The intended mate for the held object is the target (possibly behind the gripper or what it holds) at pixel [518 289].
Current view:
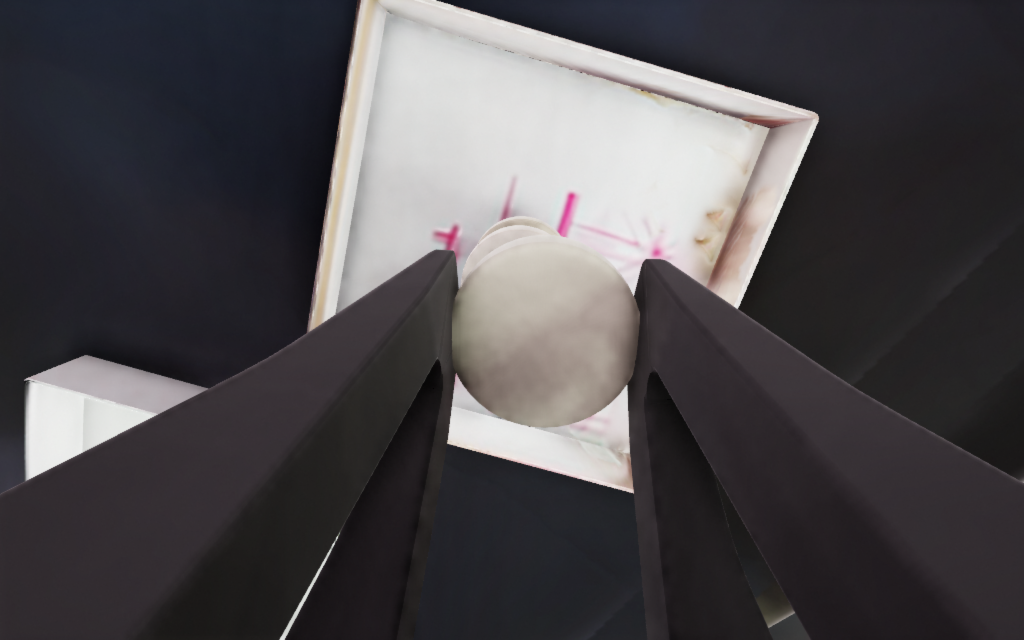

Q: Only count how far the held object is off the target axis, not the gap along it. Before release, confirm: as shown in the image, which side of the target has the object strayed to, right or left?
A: Right
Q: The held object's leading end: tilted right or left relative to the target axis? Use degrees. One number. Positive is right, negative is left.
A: 0
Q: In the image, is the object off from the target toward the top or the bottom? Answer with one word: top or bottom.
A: top
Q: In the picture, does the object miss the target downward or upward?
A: It misses upward in the picture.
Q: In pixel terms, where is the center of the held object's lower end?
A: [543, 320]
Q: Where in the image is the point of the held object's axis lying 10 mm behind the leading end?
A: [543, 340]
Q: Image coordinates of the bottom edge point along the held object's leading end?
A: [541, 398]
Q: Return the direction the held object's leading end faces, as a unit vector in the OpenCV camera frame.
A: [0.06, -0.27, 0.96]
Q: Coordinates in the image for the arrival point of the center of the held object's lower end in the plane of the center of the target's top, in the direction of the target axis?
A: [541, 276]
